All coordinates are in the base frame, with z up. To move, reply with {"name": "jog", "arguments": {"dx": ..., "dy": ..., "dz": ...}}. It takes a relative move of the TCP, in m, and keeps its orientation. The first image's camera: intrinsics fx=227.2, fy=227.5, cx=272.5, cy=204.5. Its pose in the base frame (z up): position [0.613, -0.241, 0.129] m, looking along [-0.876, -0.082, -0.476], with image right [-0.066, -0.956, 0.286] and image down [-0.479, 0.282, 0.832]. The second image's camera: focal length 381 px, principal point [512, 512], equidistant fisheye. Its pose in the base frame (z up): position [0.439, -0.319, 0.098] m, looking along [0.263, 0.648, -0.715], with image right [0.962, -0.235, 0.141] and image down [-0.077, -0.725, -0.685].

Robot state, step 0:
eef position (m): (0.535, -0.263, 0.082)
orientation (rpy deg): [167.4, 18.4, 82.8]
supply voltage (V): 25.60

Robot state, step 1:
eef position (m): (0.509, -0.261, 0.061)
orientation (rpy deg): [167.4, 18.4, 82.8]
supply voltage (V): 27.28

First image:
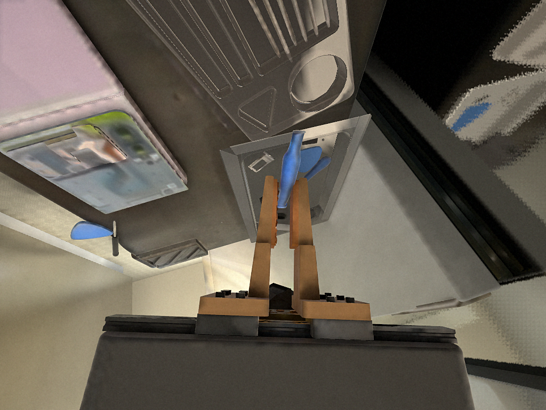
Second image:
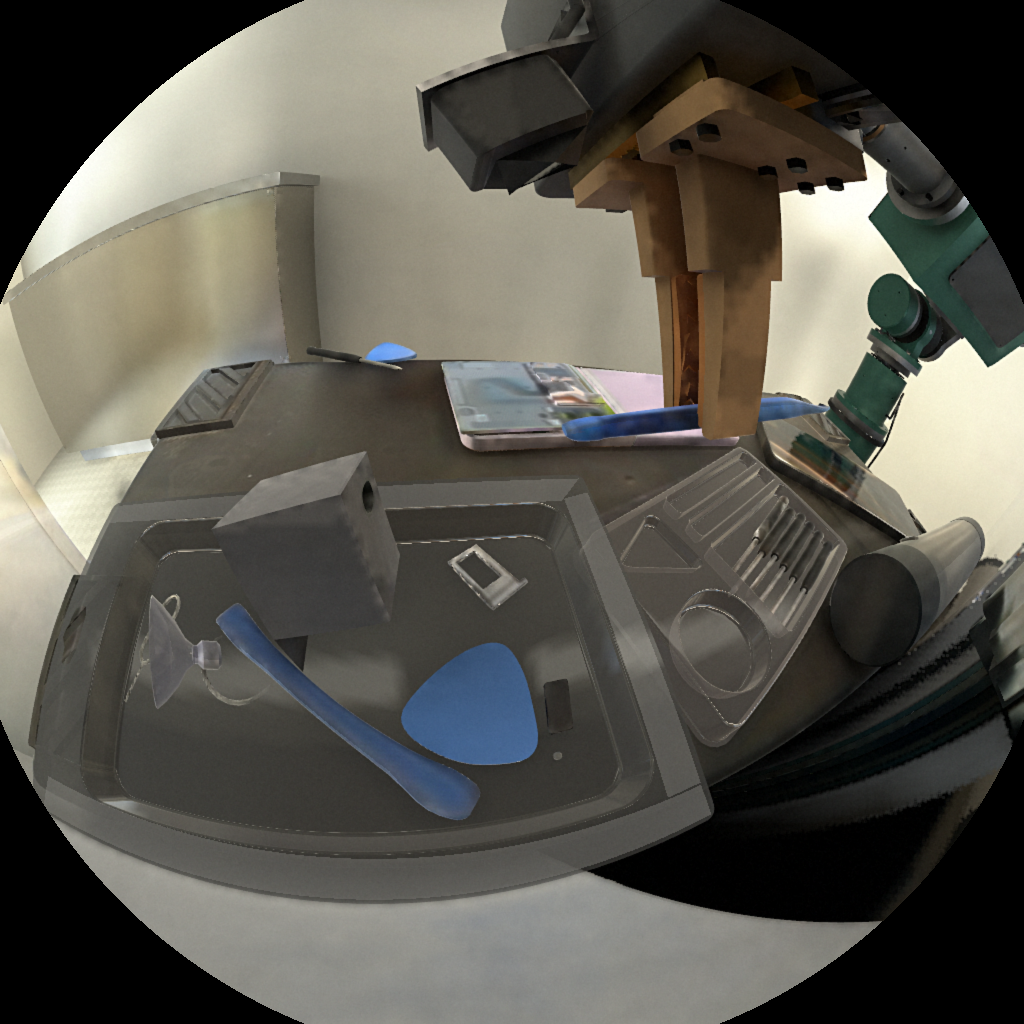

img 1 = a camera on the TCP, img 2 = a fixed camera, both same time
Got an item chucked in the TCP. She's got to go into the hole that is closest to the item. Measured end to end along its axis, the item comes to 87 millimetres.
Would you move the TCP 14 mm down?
{"name": "jog", "arguments": {"dx": 0.000, "dy": 0.000, "dz": -0.014}}
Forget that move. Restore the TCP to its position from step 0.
{"name": "jog", "arguments": {"dx": 0.026, "dy": -0.002, "dz": 0.021}}
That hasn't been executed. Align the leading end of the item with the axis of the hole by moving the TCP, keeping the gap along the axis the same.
{"name": "jog", "arguments": {"dx": 0.001, "dy": -0.004, "dz": -0.003}}
